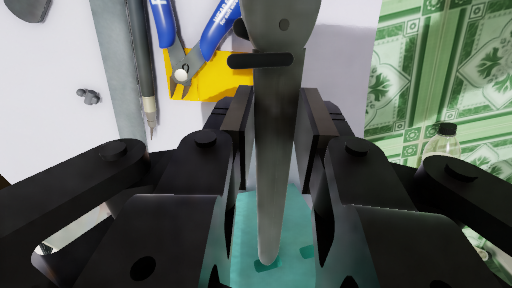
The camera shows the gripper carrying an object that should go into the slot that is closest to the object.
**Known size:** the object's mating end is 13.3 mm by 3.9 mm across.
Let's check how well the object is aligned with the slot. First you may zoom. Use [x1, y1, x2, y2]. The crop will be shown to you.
[200, 178, 310, 288]
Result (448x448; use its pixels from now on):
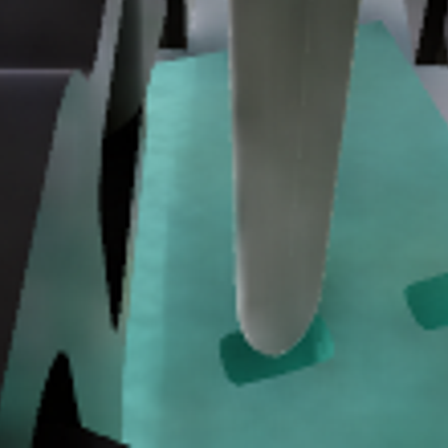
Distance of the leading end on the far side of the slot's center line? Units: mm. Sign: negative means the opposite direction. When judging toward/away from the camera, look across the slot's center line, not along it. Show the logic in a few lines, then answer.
Leading end at x=276, y=347, slot at x=276, y=347
Gap along the axis ≈ 12.6 mm
Pushed straight in, it lands at x=274, y=393
Its miss has a component of 46.5 px nearer to the camera
Scale that way ≈ 6.32 px/mm
Offset = 46.5 / 6.32 = 7.4 mm
Answer: -7.4
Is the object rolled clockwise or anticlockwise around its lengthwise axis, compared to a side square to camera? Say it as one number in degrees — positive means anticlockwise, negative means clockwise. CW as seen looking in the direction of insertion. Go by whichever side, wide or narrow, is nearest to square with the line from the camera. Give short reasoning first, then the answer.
Across its leading end, its midline runs from x=258, y=353 to x=294, y=341
Square to the camera, that would run from x=257, y=345 to x=296, y=349
So it's rolled about 25° anticlockwise
Answer: 25
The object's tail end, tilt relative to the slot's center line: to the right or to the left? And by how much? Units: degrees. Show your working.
Leading end at x=276, y=347
50 mm back along its center line: x=288, y=94
If it were straight, that would be at x=290, y=106
The difference has a component of 2.6 px to the left
At about 8.38 px/mm, that's 2.6 / 8.38 = 0.3 mm
Its tail end leans asin(0.3 / 50) = 0° that way
Answer: 0°
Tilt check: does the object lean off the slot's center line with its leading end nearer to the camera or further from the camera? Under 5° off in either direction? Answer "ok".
ok
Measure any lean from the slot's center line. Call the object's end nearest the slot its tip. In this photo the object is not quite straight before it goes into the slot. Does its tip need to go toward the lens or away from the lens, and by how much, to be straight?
Away from the lens, 2°
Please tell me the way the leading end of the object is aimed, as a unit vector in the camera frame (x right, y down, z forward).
[0.00, 0.88, 0.48]
